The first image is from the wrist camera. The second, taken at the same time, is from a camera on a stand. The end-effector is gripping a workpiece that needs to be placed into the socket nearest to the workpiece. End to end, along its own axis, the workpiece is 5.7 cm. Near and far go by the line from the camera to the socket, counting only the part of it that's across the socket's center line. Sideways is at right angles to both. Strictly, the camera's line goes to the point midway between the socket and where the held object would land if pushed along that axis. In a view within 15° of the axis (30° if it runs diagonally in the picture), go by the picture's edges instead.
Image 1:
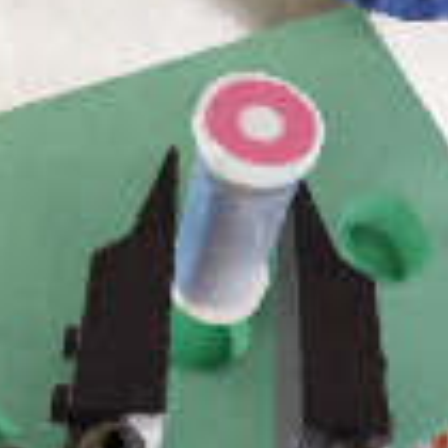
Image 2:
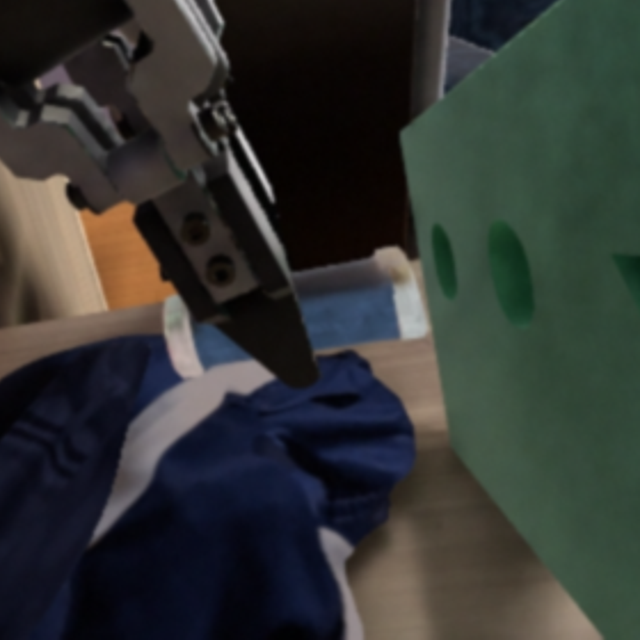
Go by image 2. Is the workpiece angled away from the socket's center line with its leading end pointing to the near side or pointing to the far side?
Near side
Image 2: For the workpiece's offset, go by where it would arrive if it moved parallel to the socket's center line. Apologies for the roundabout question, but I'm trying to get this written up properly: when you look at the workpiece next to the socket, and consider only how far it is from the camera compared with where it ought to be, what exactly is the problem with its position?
It's too far from the camera
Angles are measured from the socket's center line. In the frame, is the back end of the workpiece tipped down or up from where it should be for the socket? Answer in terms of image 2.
down
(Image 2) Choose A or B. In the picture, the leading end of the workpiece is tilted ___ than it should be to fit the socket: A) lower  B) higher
B
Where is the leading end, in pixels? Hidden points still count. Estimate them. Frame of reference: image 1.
(214, 280)
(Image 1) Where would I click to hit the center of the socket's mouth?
(197, 320)
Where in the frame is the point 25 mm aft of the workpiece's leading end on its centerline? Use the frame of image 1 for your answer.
(235, 217)
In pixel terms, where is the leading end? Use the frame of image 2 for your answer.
(412, 289)
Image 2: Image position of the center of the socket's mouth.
(509, 273)
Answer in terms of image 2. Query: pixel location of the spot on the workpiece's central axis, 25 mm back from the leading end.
(301, 311)
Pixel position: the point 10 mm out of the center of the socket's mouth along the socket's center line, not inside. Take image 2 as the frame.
(458, 278)
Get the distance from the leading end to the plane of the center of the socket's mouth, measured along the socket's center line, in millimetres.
19.2
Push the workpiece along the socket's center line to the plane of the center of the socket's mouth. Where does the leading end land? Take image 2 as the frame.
(507, 280)
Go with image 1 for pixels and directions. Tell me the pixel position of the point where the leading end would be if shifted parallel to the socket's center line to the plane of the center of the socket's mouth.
(200, 310)
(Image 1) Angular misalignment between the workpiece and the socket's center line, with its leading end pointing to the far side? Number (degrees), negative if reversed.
-6.6
